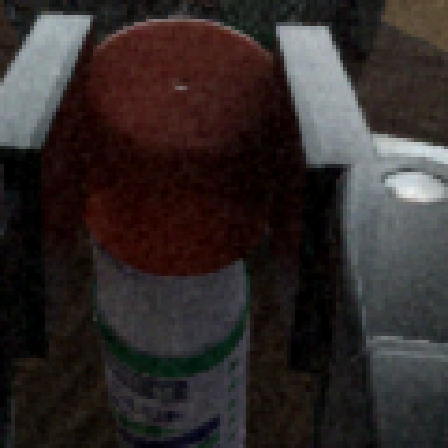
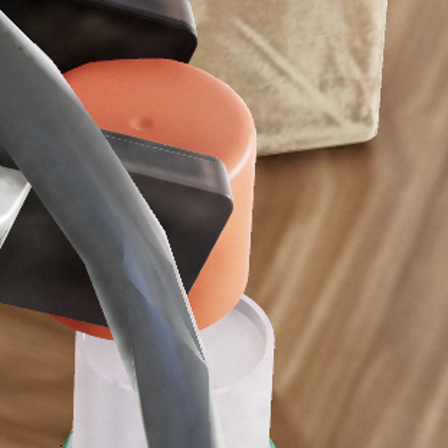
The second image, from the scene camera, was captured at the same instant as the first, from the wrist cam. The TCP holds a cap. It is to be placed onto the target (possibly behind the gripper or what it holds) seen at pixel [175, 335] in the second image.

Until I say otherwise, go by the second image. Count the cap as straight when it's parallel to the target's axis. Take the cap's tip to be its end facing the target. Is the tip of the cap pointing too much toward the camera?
No
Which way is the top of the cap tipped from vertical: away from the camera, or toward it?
toward
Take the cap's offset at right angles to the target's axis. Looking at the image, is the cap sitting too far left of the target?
Yes
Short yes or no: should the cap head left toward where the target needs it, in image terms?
No
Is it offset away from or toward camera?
Toward
